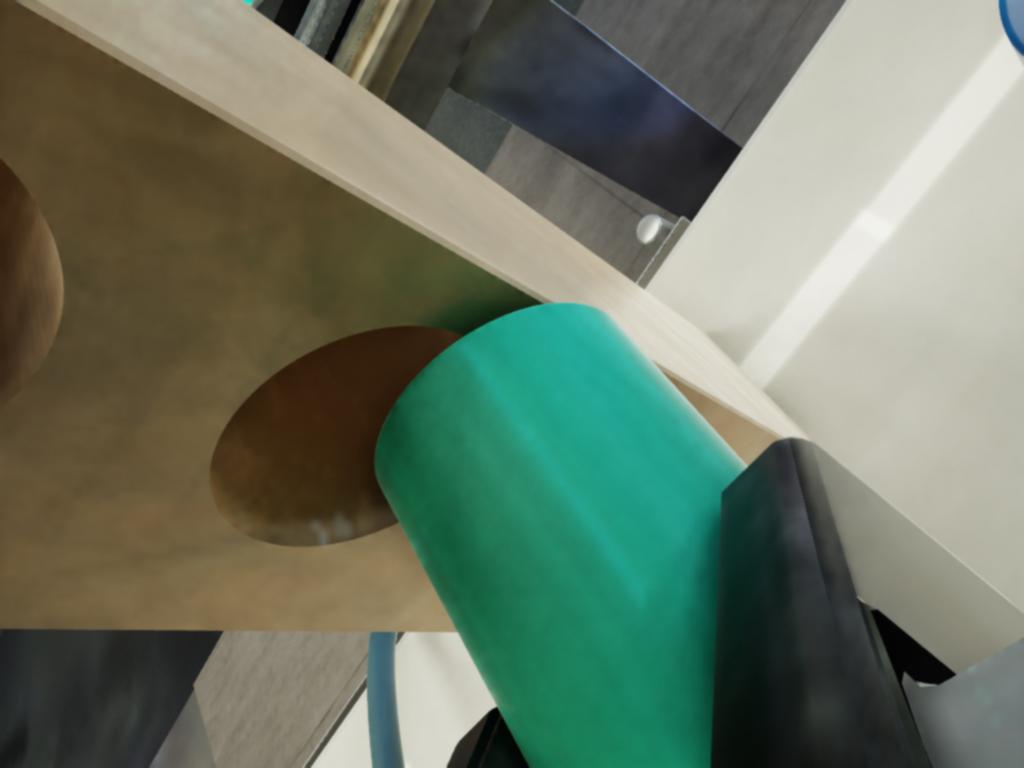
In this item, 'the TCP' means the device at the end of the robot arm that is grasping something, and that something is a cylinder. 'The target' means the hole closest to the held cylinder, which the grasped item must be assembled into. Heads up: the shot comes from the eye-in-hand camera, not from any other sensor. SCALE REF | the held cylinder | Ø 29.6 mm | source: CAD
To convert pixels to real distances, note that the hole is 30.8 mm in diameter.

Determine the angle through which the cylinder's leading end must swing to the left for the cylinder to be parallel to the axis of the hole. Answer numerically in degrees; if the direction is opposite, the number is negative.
-1
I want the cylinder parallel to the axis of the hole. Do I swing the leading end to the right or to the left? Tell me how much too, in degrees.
right, 1°
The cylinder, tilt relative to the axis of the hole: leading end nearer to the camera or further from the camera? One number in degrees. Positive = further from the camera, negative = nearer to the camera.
-3
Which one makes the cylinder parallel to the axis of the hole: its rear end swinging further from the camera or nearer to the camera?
nearer
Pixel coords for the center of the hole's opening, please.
[368, 446]
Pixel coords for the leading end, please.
[504, 411]
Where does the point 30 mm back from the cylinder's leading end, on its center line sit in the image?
[681, 662]
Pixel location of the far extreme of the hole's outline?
[418, 511]
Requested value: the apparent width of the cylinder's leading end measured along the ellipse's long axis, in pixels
286 px
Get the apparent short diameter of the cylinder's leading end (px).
154 px
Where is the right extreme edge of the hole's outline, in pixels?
[498, 370]
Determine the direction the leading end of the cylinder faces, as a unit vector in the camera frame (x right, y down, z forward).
[-0.49, -0.67, 0.55]
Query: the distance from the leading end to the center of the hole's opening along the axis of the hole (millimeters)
2.9 mm
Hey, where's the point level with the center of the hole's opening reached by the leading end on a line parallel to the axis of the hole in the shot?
[492, 393]
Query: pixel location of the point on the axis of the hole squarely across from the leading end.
[379, 467]
